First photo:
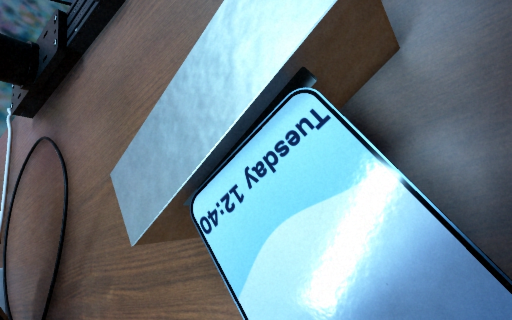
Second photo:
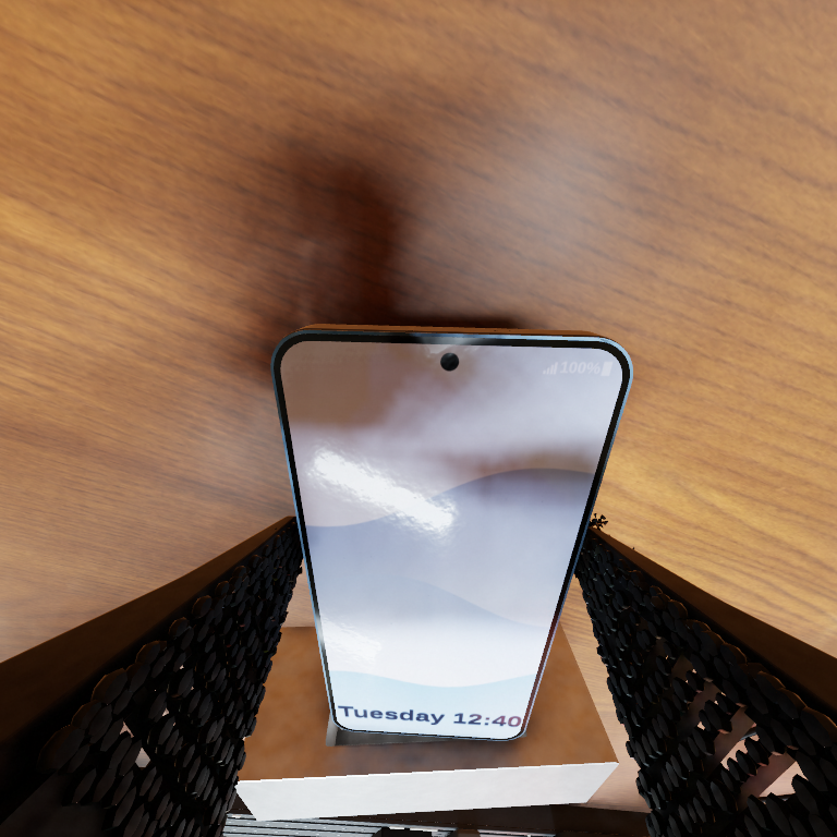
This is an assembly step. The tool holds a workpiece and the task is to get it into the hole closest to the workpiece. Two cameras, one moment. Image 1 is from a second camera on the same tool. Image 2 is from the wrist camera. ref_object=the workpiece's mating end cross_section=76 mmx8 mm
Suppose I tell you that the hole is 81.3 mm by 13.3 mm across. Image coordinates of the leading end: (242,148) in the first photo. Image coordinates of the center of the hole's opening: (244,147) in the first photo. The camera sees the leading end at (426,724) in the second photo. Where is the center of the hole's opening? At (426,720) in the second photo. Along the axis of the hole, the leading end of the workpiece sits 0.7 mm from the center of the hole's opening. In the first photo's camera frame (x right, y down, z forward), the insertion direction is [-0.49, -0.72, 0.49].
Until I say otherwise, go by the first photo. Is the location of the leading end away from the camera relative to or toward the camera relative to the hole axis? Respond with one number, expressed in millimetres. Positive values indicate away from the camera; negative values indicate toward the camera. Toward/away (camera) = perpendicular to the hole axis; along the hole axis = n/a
-1.5
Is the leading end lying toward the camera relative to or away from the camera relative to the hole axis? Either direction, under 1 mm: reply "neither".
toward
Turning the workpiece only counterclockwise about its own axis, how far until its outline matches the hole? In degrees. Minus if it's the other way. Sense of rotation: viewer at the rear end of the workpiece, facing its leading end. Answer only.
+5
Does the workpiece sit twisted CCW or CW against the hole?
It sits twisted 5° CW.
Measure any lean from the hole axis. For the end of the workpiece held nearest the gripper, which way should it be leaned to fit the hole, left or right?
left
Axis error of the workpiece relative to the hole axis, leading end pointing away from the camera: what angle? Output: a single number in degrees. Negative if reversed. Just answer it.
-3
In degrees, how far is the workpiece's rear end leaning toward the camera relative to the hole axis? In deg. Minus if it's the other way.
-3
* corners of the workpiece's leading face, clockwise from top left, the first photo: (295,85), (303,92), (201,197), (189,197)
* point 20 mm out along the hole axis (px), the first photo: (268,182)
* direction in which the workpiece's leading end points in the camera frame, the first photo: [-0.53, -0.73, 0.43]
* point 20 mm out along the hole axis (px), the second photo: (428,697)
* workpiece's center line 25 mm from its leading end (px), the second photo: (429,690)
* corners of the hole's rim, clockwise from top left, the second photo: (331,703), (517,696), (527,737), (324,746)
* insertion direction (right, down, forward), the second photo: [-0.03, 0.88, 0.47]
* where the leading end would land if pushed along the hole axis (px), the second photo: (426,725)
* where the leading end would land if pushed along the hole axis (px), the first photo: (242,146)
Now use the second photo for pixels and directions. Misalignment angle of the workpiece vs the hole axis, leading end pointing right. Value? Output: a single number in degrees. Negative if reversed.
+1
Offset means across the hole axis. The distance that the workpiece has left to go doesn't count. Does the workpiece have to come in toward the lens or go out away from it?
out
